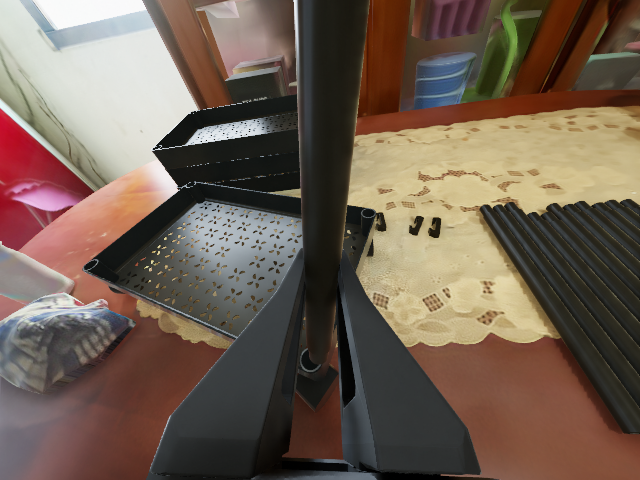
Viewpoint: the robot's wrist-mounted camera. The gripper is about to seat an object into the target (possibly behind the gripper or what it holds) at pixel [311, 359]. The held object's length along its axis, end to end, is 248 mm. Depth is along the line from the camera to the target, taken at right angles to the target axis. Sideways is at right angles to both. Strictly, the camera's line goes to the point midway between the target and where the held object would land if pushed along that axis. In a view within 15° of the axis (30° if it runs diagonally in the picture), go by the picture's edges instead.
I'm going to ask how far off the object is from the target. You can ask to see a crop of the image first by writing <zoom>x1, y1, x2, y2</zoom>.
<zoom>280, 300, 380, 400</zoom>
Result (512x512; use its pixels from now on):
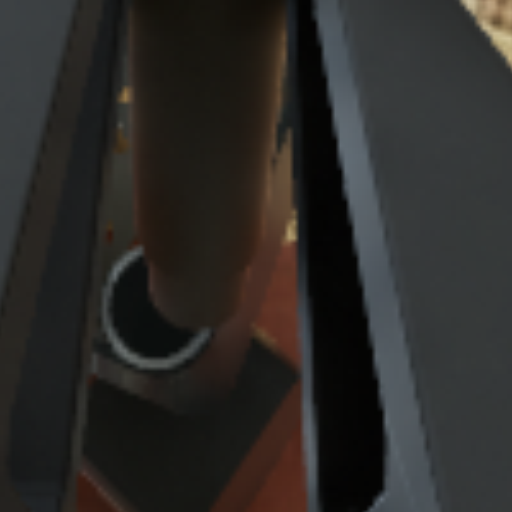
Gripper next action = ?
Tilt the object's top 12° to the left and 3° toward the viewer, pivoting on its lower end. Shift the object 6.1 mm to the left and 4.7 mm away from the viewer. Then push it straight in.
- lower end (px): (197, 280)
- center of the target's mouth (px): (158, 302)
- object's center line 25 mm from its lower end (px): (201, 187)
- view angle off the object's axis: 24°
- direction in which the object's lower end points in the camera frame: [-0.02, 0.78, 0.63]
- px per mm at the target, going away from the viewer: 7.1
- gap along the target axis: 13.8 mm
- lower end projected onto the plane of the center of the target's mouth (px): (210, 308)
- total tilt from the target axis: 12°
